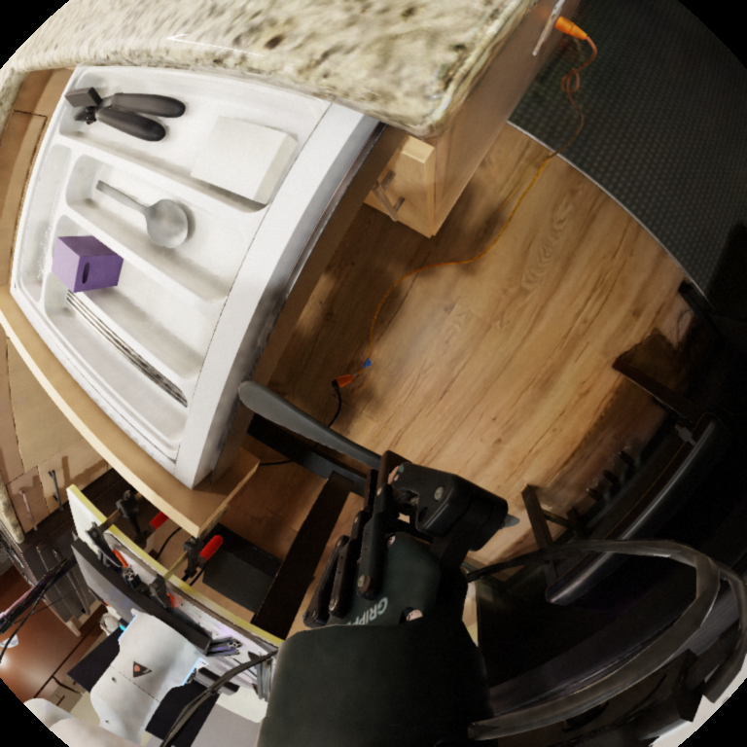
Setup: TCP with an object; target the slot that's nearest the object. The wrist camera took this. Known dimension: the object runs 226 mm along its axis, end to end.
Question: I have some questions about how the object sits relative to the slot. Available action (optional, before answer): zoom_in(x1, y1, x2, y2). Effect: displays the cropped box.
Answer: zoom_in(30, 180, 390, 540)
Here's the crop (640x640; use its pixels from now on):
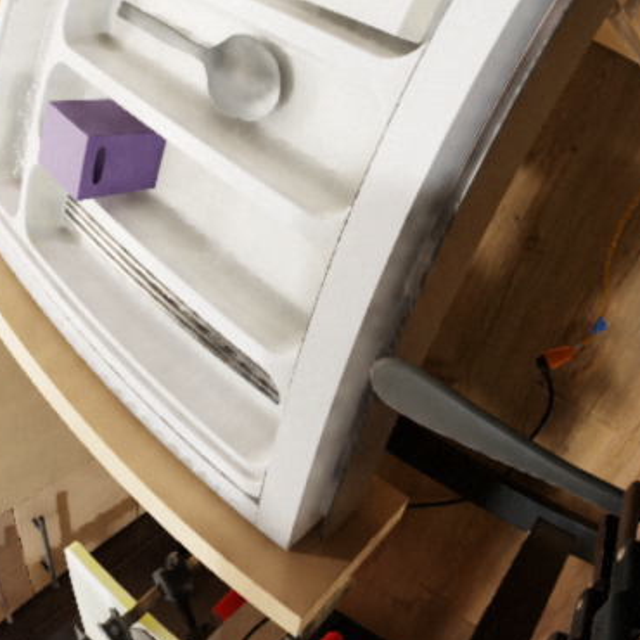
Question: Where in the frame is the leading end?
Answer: x=372, y=367
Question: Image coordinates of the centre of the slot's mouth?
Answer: x=99, y=165
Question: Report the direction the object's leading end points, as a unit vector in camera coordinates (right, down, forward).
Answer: [-0.86, -0.50, -0.14]
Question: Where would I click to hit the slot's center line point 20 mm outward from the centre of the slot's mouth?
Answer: x=116, y=181
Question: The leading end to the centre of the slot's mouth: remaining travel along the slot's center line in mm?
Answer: 195.9 mm
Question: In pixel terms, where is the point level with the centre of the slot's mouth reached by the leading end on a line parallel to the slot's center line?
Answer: x=88, y=148
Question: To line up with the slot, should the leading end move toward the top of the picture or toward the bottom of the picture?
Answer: Down
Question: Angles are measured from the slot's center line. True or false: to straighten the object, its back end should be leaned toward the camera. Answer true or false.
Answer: true
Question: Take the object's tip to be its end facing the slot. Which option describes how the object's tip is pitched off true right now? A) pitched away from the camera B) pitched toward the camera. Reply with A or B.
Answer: B
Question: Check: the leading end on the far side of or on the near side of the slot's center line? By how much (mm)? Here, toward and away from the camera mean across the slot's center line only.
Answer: 13.5 mm to the near side
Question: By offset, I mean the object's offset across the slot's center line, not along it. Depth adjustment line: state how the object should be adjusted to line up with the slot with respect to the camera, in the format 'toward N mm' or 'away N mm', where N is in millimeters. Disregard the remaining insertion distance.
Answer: away 13.5 mm
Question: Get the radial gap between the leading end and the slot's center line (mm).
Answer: 13.8
